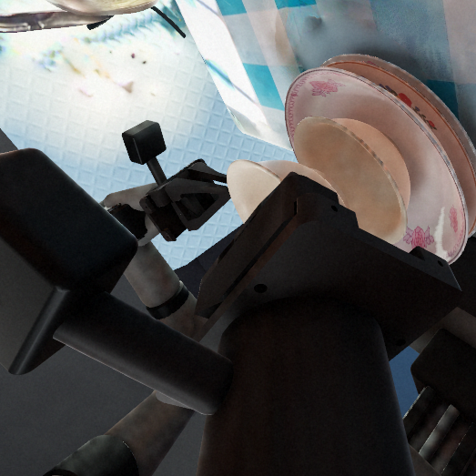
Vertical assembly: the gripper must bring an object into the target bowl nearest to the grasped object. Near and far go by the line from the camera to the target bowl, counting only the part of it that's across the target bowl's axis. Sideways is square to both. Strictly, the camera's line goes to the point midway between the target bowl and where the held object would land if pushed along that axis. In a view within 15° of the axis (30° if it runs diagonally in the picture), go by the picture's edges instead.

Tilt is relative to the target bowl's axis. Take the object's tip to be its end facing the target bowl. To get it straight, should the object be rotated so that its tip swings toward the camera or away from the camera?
Toward the camera

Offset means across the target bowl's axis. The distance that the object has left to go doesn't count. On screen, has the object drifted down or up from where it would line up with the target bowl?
Up

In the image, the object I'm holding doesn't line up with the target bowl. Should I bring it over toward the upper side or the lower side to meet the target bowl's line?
lower
